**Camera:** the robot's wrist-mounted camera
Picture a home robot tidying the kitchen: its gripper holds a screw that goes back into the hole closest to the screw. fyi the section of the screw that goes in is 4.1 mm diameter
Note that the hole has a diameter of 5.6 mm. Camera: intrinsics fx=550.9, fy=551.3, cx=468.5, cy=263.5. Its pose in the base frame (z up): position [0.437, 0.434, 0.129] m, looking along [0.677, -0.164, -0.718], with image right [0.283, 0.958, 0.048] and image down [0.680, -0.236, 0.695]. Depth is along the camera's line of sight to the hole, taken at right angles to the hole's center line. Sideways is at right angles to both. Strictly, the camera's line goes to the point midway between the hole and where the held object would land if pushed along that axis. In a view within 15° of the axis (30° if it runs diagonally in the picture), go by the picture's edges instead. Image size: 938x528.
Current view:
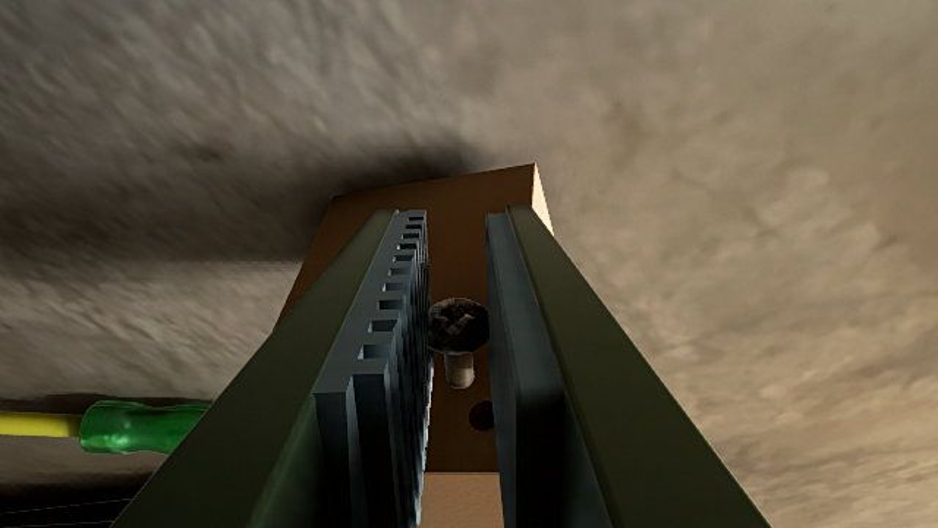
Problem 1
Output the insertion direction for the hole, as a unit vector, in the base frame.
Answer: [1.00, 0.00, 0.00]
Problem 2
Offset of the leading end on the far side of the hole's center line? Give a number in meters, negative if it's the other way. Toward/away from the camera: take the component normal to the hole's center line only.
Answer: -0.0023
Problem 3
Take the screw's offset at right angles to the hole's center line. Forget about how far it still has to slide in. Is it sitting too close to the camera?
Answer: Yes
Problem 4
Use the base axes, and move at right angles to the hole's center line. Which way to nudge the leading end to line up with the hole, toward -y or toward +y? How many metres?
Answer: -y, 0.0003 m
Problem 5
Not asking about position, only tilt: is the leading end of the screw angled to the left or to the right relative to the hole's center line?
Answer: Left
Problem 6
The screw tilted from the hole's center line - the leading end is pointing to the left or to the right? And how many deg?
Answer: Left, 16 degrees
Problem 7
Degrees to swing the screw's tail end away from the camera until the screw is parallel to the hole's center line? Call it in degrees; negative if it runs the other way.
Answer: -2
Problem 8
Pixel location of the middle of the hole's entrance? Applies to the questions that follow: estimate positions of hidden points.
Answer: (484, 415)
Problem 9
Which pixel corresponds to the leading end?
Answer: (460, 379)
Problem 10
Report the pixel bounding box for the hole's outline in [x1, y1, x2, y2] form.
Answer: [468, 400, 500, 430]
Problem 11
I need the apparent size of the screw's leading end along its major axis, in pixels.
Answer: 28 px
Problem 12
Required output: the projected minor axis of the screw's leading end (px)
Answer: 21 px
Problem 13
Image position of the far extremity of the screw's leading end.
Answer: (455, 369)
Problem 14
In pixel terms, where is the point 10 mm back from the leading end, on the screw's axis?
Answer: (456, 331)
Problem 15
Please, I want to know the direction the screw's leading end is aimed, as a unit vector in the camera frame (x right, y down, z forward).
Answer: [0.05, 0.80, 0.60]
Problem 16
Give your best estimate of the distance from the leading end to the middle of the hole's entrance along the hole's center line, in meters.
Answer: 0.0153 m
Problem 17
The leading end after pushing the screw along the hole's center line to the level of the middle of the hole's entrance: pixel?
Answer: (486, 427)
